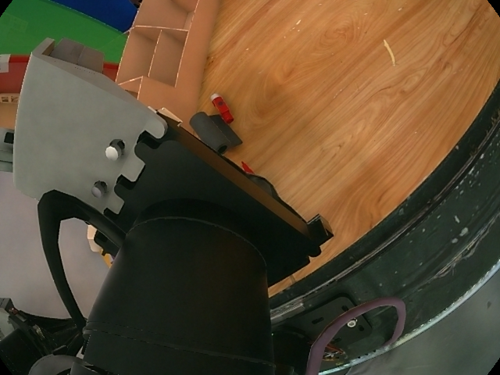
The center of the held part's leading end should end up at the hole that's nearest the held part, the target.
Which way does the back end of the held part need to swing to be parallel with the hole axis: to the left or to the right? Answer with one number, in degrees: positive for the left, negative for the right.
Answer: -5.9
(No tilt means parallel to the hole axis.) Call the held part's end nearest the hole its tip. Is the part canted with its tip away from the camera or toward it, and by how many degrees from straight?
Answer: Tip away from the camera, 15.1°
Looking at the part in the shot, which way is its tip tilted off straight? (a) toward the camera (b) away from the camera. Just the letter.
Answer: b
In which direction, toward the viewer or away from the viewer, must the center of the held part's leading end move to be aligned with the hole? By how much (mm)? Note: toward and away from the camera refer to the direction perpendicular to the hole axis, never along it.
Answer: Unclear from this view: probably between 3.0 mm toward and 8.0 mm away. I'd look again from closer, or from another side.
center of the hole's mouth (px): (222, 149)
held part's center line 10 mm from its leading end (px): (246, 168)
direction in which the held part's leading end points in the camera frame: [-0.46, -0.76, 0.46]
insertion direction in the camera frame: [-0.61, -0.76, 0.22]
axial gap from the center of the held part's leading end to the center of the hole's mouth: 23.7 mm
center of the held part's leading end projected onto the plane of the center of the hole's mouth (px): (227, 144)
